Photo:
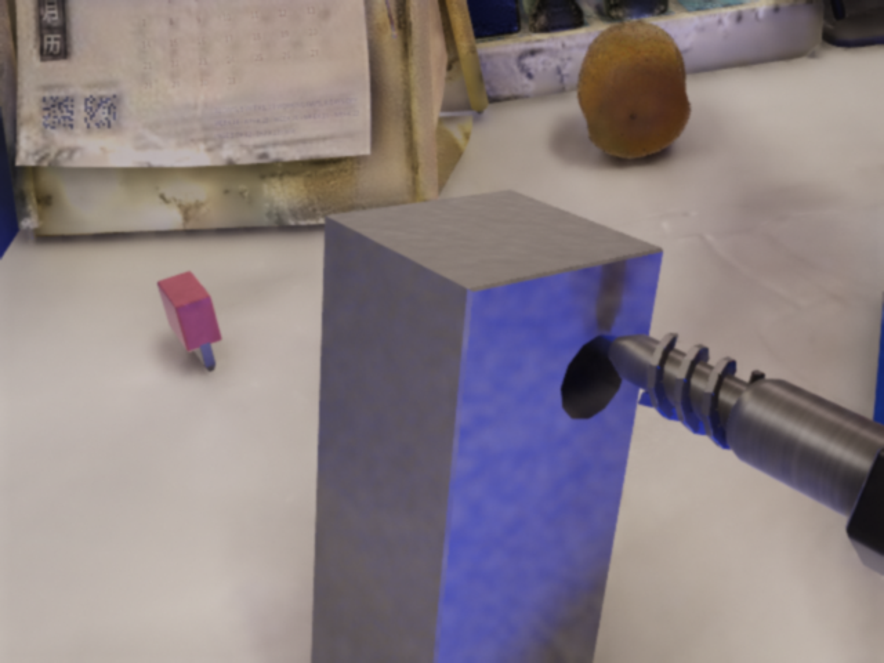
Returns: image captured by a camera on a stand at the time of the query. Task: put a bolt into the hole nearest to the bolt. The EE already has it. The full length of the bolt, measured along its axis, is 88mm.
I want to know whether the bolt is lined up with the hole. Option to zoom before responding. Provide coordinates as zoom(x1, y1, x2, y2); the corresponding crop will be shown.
zoom(484, 130, 884, 530)
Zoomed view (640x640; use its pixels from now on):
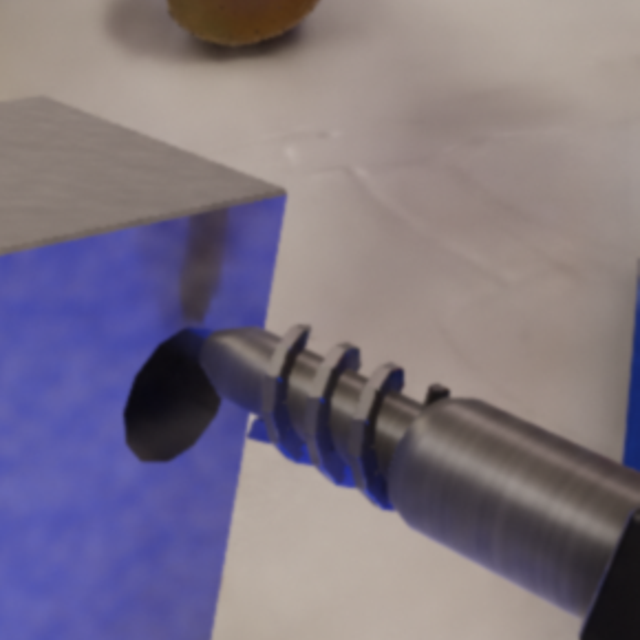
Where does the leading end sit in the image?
(211, 348)
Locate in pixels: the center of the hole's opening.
(177, 396)
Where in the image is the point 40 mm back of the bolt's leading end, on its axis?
(570, 526)
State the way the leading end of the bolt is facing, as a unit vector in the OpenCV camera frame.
[-0.63, -0.36, 0.69]
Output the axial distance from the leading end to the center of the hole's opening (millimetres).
3.1 mm
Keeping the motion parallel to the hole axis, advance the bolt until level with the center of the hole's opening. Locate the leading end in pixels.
(189, 337)
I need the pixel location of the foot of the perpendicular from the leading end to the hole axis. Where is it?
(199, 407)
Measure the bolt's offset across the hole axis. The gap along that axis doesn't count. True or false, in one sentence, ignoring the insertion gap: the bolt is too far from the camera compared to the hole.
False, it is not too far from the camera.
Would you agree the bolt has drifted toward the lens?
Yes
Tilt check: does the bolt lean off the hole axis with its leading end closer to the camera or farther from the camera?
Closer
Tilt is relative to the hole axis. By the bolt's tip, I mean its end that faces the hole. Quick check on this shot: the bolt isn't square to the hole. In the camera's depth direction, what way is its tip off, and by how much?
Toward the camera, 2°
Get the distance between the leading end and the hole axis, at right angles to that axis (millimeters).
6.6 mm
